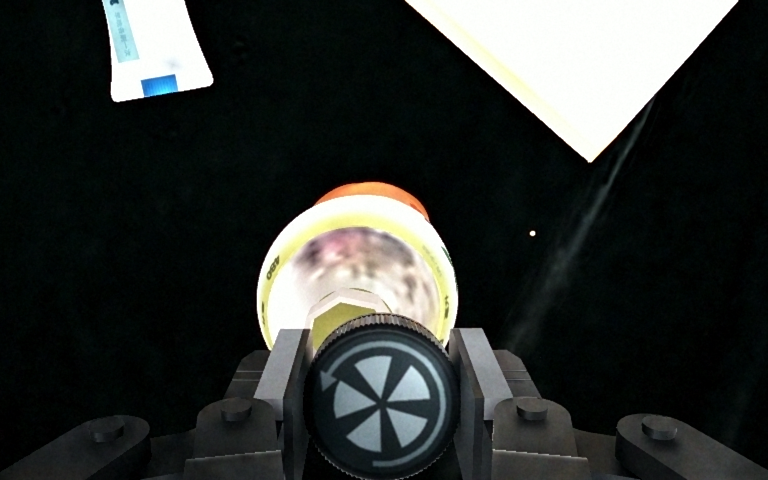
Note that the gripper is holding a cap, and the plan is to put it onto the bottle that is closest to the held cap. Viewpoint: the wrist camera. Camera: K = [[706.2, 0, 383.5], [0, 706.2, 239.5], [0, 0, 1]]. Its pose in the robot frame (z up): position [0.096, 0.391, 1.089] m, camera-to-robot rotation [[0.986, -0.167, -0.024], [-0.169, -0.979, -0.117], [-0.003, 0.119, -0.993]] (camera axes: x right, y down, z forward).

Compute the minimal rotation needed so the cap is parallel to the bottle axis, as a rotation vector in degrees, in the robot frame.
[5, -2, 0]

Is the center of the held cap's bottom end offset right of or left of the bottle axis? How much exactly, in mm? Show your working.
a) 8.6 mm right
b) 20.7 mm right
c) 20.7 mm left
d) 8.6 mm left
Leading end at (381, 384), bottle at (348, 345)
Gap along the axis ≈ 26.3 mm
Pushed straight on, it lands at (382, 351)
Its miss has a component of 33.7 px right
Scale that way ≈ 3.94 px/mm
Offset = 33.7 / 3.94 = 8.6 mm
So: a

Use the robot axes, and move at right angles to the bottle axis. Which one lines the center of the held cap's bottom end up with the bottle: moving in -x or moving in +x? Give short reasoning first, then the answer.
Move right ≈ -8.5 mm, along [0.96, -0.27, 0.00]
Move away from the camera ≈ -0.5 mm, along [-0.27, -0.96, 0.00]
x: -8.5 × 0.96 + -0.5 × -0.27 = -8.0 mm
So: -x

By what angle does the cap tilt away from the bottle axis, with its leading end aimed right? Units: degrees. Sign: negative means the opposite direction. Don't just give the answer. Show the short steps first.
Leading end at (381, 384)
10 mm back along its center line: (381, 396)
If it were straight, that would be at (381, 400)
The difference has a component of 0.1 px right
At about 4.93 px/mm, that's 0.1 / 4.93 = 0.0 mm
Its rear end leans asin(0.0 / 10) = 0° that way
So: 0

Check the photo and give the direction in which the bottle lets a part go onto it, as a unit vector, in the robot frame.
[0.00, 0.00, -1.00]

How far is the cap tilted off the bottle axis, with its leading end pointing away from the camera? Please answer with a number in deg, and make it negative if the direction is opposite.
6

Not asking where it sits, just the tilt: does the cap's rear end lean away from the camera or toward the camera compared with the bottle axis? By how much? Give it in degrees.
6° toward
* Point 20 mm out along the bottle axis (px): (344, 369)
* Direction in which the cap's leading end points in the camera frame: [-0.01, -0.02, 1.00]
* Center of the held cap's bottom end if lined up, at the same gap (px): (342, 378)
